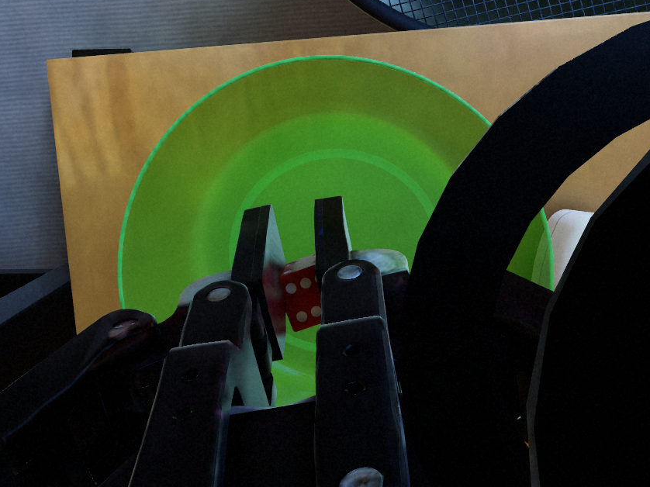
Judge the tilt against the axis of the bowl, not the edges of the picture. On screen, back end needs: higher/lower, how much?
Higher, 2°
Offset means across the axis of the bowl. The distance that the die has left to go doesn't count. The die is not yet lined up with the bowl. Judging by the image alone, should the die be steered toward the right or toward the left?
Toward the right
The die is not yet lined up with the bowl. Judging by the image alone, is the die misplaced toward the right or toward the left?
Toward the left
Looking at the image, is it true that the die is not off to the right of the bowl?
Yes
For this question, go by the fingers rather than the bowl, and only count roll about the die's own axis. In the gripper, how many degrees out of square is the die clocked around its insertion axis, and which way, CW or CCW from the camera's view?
10° CCW
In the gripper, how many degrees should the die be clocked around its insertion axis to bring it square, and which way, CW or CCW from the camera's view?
10° CW
